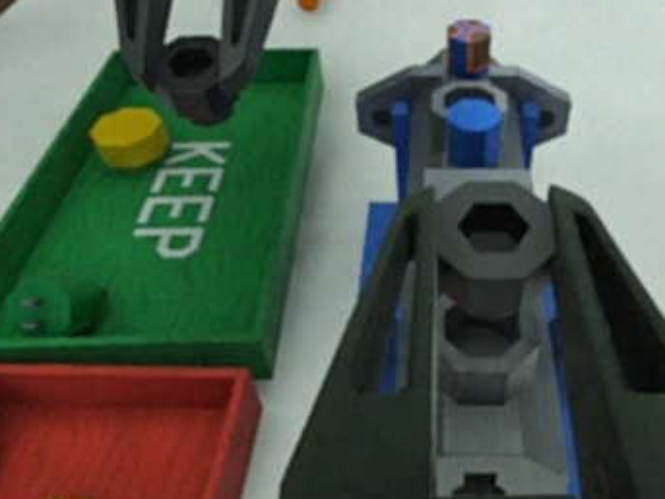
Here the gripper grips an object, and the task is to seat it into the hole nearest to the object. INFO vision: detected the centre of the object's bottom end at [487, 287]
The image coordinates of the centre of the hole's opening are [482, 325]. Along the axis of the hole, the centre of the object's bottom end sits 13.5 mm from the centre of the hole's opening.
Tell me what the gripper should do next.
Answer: Swing the object's top 5 degrees further from the camera, pivoting on its lower end. Then guide it straight in.

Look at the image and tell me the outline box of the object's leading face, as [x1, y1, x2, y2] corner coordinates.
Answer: [449, 257, 525, 320]

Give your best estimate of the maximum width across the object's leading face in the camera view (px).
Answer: 76 px

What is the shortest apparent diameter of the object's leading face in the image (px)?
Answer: 63 px

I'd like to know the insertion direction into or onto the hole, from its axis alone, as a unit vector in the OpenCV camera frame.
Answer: [-0.01, 0.71, 0.71]

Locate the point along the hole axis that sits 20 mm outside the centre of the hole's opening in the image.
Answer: [487, 268]

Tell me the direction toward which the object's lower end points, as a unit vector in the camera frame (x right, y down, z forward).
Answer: [0.00, 0.64, 0.77]

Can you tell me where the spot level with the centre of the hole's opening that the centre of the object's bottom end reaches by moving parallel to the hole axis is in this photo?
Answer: [484, 324]

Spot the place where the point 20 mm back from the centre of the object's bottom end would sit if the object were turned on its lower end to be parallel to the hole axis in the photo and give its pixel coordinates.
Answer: [493, 222]
